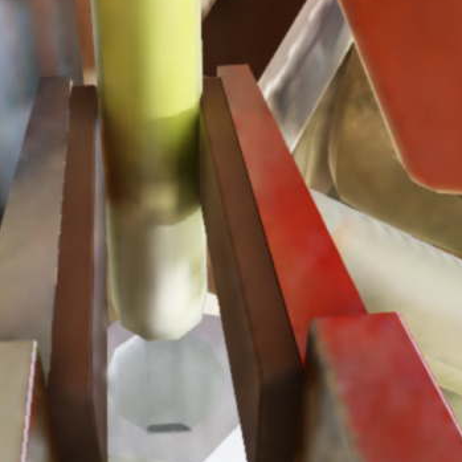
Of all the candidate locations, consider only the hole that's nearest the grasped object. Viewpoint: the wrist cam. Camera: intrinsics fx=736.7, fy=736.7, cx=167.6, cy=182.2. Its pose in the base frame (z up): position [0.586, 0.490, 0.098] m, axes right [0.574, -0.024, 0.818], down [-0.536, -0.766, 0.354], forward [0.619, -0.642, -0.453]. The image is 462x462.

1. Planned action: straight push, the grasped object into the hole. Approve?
Not yet. Swing the grasped object's back end 2.6° away from the camera, pivoting on its leading end. Shift the grasped object 0.0029 m towards the camera. Then slide it straight in.

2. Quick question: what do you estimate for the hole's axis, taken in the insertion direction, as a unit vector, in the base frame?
[0.00, -1.00, 0.00]

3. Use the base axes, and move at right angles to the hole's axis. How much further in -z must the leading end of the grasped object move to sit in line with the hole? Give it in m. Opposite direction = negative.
-0.0020

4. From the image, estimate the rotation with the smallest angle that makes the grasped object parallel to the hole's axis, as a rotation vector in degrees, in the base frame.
[-2, 0, -2]

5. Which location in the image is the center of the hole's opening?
x=165, y=377

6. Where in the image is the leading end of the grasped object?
x=159, y=298

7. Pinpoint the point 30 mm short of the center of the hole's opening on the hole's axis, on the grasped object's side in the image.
x=159, y=244

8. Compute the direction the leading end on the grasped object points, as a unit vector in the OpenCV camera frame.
[0.02, 0.74, 0.68]

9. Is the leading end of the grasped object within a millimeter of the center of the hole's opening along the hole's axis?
no

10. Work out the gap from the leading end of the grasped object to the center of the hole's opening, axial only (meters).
0.0157 m

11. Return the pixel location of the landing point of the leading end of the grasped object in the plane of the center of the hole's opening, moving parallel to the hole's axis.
x=162, y=362
